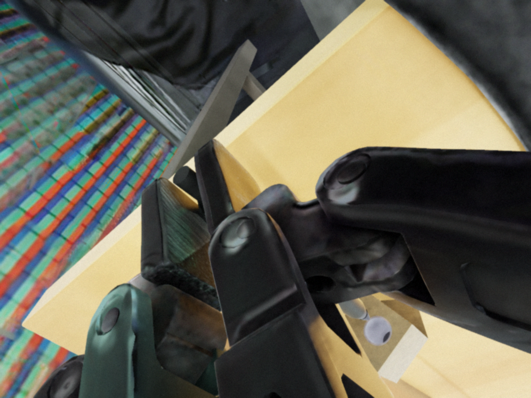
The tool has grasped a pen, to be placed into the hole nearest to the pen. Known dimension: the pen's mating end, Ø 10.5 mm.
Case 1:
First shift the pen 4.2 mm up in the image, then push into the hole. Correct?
Not yet. That move goes the wrong way. Move the pen 4.2 mm down in the image. Then guide it straight in.
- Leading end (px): (367, 318)
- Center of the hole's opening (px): (377, 330)
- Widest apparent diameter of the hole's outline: 27 px
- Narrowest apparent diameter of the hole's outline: 25 px
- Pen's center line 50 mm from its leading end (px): (326, 286)
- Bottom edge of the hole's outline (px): (379, 343)
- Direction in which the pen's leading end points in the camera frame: [0.56, 0.50, 0.66]
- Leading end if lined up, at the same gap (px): (370, 326)
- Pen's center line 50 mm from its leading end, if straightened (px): (326, 288)
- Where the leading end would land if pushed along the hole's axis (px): (374, 323)
